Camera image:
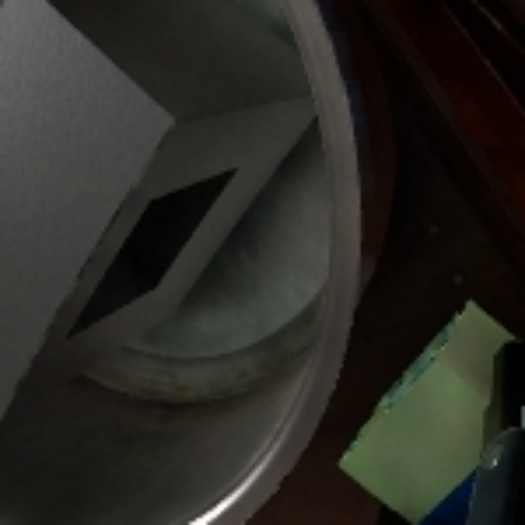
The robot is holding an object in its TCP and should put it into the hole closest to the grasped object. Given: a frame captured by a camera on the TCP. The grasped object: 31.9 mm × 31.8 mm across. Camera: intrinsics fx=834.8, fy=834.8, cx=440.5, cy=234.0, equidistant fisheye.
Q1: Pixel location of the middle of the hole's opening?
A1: (153, 250)
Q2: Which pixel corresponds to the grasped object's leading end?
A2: (406, 379)
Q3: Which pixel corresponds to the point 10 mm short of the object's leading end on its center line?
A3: (444, 411)
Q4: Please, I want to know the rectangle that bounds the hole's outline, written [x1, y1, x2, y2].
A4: [63, 166, 240, 341]
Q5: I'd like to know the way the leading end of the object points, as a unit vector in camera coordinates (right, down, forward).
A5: [-0.77, -0.64, 0.00]
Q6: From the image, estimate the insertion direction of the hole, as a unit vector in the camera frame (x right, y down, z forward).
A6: [-0.76, -0.65, 0.00]
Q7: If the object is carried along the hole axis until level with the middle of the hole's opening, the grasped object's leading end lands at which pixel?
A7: (202, 201)
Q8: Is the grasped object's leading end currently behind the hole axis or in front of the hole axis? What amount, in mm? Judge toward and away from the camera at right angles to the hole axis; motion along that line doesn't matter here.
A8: Hard to tell from this view: somewhere between 4.0 mm in front and 8.0 mm behind. I'd look again from closer, or from another side.
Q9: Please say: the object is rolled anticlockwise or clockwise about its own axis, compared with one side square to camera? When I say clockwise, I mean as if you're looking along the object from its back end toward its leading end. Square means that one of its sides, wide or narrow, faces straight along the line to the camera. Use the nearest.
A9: anticlockwise
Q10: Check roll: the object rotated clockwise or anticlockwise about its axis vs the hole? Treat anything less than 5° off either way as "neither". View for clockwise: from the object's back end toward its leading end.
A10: neither
